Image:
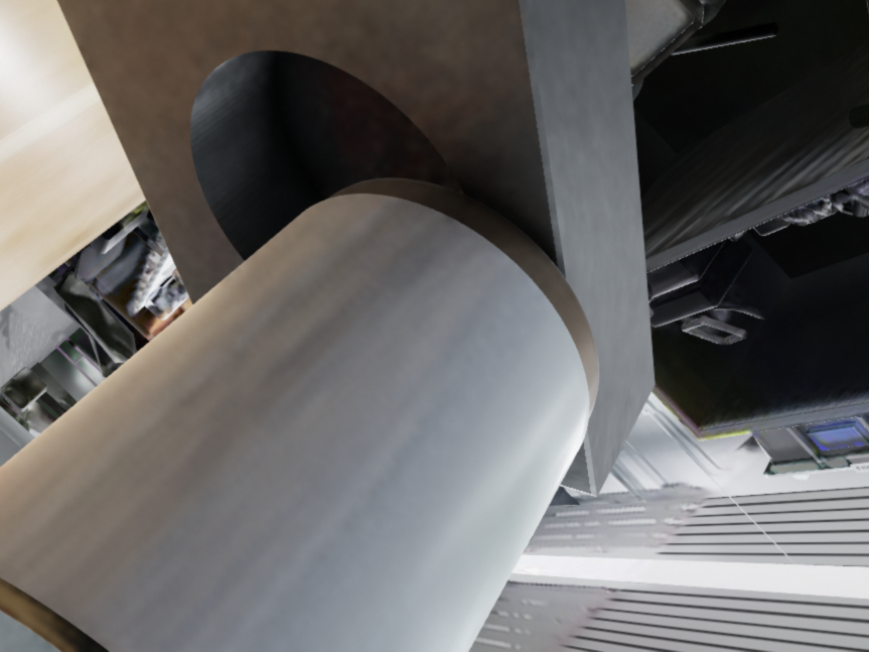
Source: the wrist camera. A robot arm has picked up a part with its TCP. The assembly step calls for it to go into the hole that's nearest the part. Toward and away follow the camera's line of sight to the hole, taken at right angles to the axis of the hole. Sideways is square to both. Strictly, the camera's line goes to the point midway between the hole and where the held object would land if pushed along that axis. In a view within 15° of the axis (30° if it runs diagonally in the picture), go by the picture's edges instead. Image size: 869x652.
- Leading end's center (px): (448, 320)
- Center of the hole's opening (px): (330, 215)
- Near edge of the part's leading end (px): (540, 238)
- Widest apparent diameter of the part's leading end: 335 px
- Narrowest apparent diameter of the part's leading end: 213 px
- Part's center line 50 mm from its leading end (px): (301, 500)
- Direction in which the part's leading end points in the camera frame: [0.47, -0.56, 0.69]
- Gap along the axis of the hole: 0.0018 m
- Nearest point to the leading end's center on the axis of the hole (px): (324, 220)
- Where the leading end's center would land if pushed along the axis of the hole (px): (452, 315)
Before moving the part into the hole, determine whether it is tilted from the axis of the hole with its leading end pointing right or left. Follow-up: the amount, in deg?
Right, 1 deg
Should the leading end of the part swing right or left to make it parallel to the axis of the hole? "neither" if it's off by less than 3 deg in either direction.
neither
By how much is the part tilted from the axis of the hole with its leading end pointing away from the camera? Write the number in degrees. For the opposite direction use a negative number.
2
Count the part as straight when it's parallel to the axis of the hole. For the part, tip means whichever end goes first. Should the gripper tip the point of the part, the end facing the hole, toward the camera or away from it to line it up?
Toward the camera
